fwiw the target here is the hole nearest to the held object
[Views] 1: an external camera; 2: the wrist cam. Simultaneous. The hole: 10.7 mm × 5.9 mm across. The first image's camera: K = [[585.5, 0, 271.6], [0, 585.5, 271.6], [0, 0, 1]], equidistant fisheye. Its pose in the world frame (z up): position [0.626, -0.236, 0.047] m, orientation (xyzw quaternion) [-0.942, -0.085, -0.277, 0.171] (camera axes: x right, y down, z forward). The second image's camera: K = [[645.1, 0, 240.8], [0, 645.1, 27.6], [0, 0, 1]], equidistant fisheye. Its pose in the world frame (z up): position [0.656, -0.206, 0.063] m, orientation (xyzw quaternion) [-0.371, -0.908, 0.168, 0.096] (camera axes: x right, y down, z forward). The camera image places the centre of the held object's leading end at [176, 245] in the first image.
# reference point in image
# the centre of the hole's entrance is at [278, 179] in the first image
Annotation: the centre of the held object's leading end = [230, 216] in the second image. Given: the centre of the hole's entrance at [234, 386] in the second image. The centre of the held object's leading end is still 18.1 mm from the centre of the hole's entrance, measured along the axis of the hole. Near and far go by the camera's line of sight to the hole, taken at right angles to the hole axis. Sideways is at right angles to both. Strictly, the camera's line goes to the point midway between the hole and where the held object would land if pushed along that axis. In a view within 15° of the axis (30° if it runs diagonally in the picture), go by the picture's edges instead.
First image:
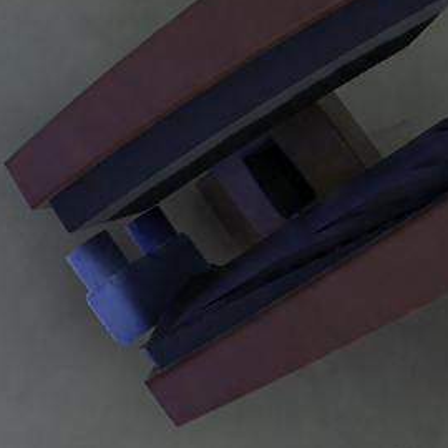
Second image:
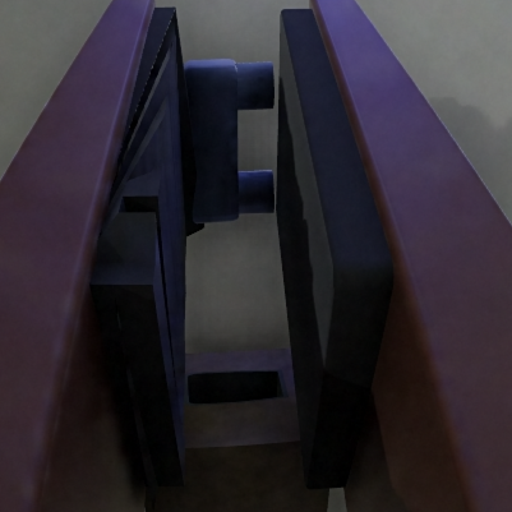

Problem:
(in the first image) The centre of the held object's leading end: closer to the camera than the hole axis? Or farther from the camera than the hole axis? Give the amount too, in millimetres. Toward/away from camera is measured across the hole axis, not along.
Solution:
farther, 8.2 mm
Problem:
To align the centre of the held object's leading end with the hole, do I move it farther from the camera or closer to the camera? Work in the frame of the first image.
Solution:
closer
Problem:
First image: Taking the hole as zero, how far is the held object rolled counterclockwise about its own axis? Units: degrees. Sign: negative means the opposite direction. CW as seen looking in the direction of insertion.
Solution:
-1.7
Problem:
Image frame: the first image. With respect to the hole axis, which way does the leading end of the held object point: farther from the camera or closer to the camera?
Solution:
farther
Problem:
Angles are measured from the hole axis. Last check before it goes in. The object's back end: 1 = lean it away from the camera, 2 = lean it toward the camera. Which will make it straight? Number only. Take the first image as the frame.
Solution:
1
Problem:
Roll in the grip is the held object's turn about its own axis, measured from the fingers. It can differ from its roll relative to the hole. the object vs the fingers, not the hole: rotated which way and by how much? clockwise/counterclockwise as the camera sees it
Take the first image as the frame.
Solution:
counterclockwise, 2.8°
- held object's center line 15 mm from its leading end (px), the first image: [119, 284]
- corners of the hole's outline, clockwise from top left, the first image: [239, 160], [271, 135], [318, 198], [285, 222]
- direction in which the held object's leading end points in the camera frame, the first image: [0.20, -0.28, 0.94]
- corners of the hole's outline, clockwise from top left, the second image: [185, 373], [277, 369], [285, 398], [187, 404]
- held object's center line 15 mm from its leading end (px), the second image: [227, 91]
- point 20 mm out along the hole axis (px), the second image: [232, 228]
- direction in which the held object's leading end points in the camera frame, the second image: [0.02, 0.98, 0.20]
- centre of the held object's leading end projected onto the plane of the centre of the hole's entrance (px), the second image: [231, 348]
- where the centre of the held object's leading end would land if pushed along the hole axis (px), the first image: [233, 209]
